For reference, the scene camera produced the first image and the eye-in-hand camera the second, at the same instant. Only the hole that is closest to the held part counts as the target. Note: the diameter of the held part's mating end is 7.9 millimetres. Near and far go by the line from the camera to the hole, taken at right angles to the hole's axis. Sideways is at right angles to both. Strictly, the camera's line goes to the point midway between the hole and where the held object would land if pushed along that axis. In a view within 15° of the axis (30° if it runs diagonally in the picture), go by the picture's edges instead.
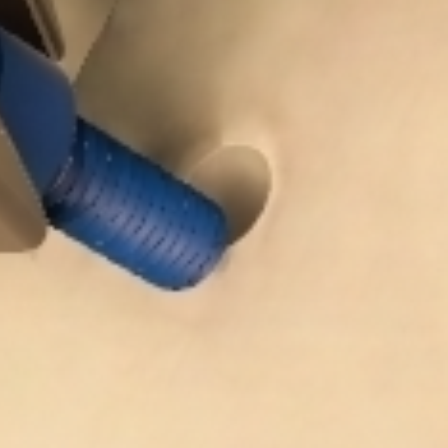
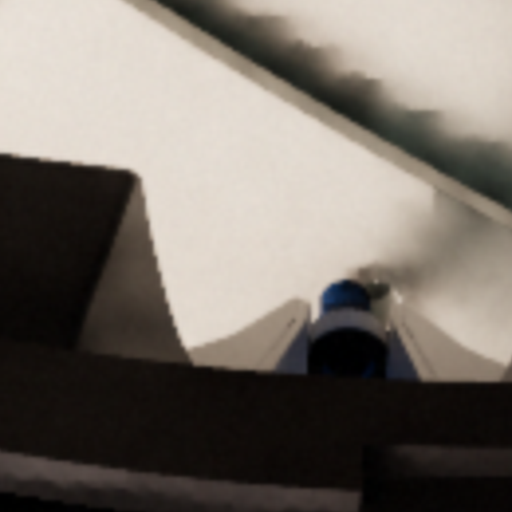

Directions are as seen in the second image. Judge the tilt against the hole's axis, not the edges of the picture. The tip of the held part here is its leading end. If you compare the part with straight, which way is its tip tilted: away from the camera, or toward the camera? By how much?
Away from the camera, 2 degrees
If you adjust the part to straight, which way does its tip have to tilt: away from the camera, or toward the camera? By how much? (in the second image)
Toward the camera, 2 degrees
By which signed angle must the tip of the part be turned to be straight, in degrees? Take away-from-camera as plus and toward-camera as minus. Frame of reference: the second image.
-2°
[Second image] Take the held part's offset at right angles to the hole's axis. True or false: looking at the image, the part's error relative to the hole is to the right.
False
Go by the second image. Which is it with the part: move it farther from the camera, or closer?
Move it farther from the camera, 2.3 mm.
